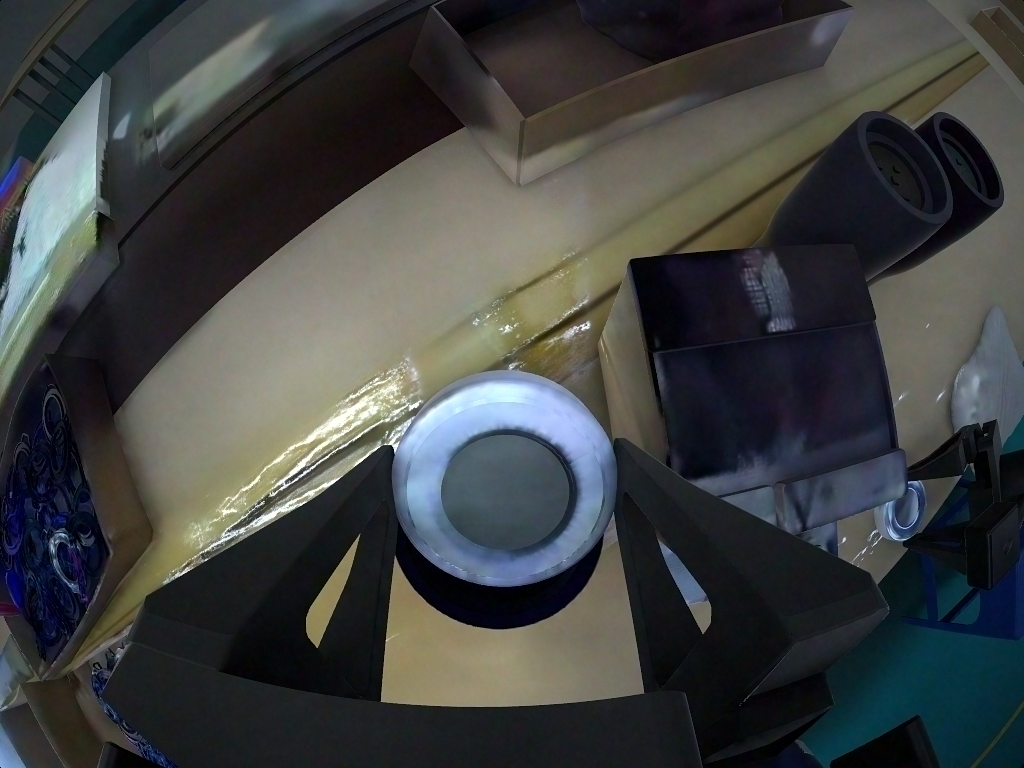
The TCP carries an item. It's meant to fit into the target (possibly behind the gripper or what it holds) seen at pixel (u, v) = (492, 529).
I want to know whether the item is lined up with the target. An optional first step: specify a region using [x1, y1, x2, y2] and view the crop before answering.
[320, 230, 830, 740]
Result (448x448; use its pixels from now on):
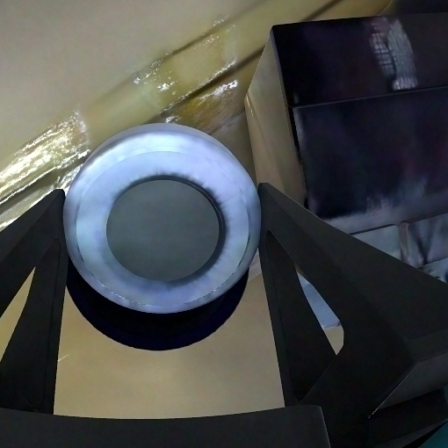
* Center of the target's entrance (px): (151, 263)
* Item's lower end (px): (161, 214)
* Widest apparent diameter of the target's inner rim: 159 px
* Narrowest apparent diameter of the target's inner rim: 153 px
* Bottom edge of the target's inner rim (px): (152, 338)
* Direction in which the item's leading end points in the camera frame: [-0.03, -0.19, 0.98]
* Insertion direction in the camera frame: [0.09, 0.15, 0.98]
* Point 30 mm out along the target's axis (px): (138, 280)
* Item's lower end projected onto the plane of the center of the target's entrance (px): (168, 211)

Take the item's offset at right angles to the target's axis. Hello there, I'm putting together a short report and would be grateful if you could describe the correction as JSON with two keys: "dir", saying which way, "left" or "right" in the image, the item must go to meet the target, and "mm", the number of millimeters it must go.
{"dir": "left", "mm": 6.2}

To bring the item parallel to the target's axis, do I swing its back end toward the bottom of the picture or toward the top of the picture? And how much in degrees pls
19° up

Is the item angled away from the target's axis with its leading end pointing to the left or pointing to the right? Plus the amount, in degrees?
7° left

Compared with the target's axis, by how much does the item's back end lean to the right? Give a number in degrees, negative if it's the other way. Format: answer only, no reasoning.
7

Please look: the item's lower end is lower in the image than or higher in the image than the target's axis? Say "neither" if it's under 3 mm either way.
Higher

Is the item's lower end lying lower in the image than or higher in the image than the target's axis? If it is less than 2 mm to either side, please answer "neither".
Higher
